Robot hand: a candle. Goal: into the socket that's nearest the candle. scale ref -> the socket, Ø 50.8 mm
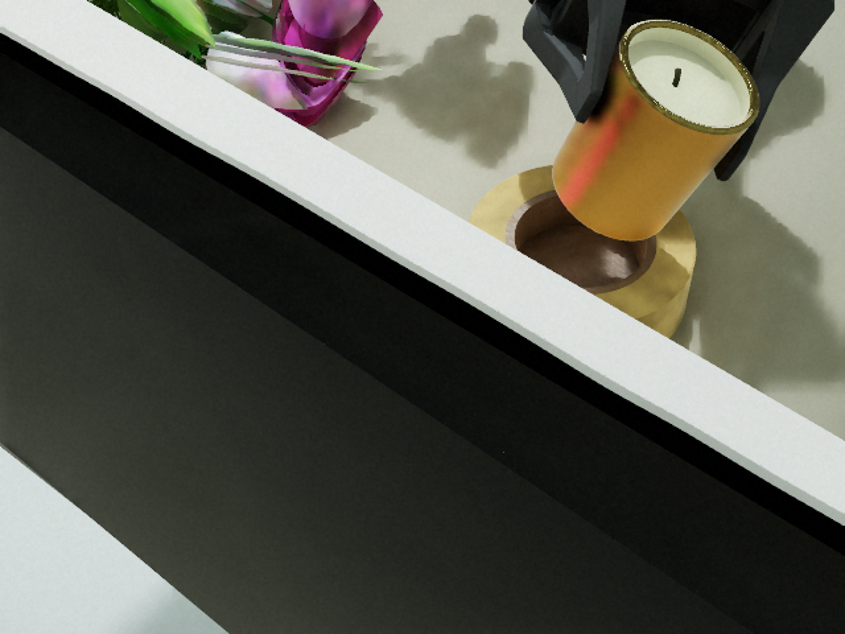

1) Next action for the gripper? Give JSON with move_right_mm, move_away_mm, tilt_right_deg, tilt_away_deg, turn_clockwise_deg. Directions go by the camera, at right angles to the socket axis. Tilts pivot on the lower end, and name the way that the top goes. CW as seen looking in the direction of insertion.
{"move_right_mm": -7.9, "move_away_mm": -0.4, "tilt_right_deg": -20, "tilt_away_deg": 1, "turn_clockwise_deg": 0}

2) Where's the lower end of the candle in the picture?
(608, 193)

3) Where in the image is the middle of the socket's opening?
(580, 239)

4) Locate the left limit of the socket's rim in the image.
(514, 230)

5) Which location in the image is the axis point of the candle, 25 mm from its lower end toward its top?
(639, 148)

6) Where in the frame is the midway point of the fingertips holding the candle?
(660, 139)

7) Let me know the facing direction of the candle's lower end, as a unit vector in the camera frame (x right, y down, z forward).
[-0.34, 0.57, 0.75]

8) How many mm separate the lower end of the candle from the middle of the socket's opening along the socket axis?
24.5 mm

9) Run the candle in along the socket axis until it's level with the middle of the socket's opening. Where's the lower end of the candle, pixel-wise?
(601, 240)
